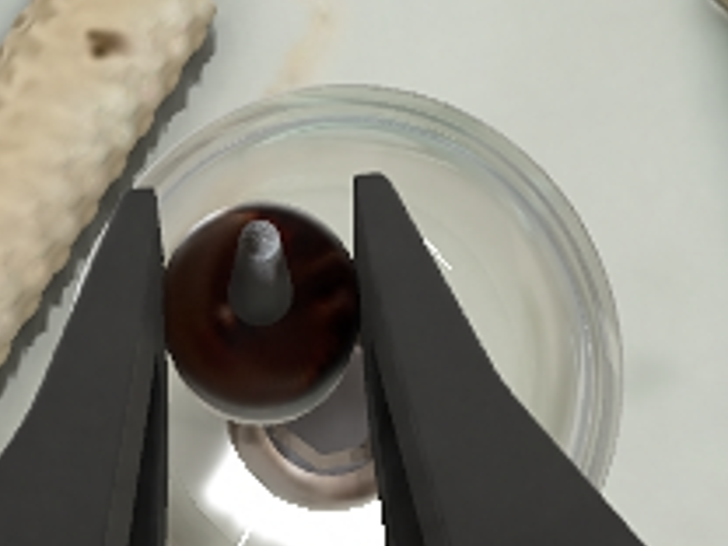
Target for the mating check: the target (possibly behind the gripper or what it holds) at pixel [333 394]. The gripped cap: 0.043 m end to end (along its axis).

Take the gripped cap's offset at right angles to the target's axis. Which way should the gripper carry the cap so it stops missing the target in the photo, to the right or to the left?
It should carry it to the right.

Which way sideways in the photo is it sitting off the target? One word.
left

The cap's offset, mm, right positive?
-8.1 mm

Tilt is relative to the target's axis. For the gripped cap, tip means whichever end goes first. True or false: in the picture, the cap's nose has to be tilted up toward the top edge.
True

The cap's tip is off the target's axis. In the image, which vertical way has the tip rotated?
Down

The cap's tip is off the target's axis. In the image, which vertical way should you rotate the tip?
Up

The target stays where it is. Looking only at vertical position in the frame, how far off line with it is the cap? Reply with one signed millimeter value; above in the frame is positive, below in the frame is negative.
+6.5 mm

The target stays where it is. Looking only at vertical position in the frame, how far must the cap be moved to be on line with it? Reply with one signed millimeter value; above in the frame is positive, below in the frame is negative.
-6.5 mm
